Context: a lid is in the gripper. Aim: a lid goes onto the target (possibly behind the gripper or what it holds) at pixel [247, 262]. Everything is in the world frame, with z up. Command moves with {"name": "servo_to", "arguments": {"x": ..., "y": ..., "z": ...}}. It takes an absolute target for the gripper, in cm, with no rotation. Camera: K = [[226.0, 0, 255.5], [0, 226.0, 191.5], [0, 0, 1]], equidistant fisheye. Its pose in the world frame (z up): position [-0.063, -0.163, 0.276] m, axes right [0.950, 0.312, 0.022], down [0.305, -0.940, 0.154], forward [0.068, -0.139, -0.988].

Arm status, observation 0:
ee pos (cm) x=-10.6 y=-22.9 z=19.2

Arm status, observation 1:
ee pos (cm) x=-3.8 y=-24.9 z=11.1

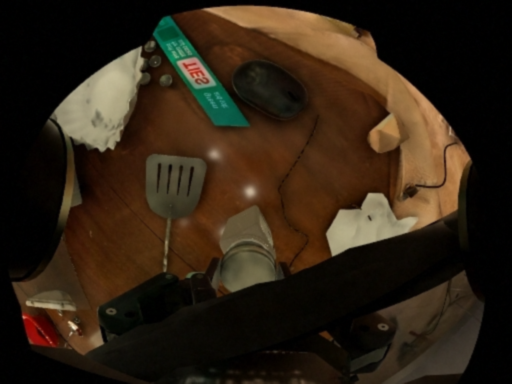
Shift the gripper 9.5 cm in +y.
{"name": "servo_to", "arguments": {"x": -3.8, "y": -15.4, "z": 11.1}}
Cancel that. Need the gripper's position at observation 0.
x=-10.6 y=-22.9 z=19.2
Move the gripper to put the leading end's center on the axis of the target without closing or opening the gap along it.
{"name": "servo_to", "arguments": {"x": -3.9, "y": -24.9, "z": 11.1}}
